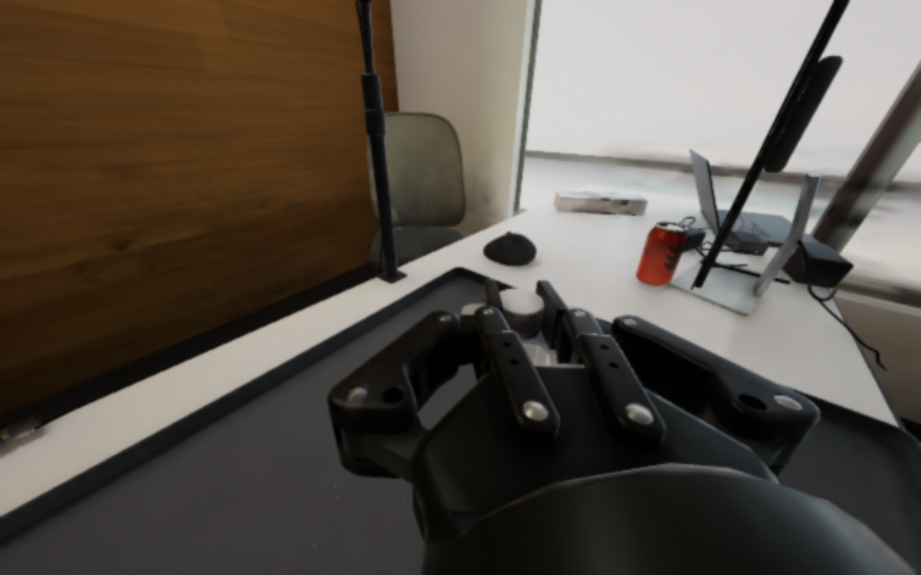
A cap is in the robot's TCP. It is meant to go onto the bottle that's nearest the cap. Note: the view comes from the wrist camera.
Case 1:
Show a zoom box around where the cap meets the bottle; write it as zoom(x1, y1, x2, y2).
zoom(430, 250, 580, 400)
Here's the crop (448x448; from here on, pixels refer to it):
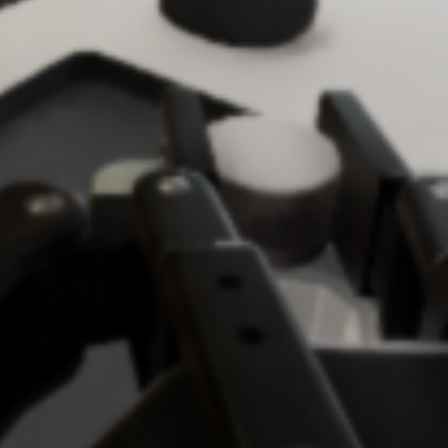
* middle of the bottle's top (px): (301, 319)
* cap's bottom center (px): (257, 223)
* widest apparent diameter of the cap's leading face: 152 px
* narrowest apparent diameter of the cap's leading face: 89 px
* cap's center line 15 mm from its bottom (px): (267, 155)
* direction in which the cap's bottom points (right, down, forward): [-0.03, 0.86, 0.51]
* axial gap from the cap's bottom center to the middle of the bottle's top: 10.3 mm
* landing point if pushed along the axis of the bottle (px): (251, 266)
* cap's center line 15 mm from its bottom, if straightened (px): (266, 155)

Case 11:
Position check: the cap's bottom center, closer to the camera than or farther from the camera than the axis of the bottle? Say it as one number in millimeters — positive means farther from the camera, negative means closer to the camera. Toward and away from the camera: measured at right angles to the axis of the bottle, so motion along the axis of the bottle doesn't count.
11.8

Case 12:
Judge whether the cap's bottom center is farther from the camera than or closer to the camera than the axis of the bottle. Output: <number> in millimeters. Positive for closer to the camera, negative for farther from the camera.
-11.8
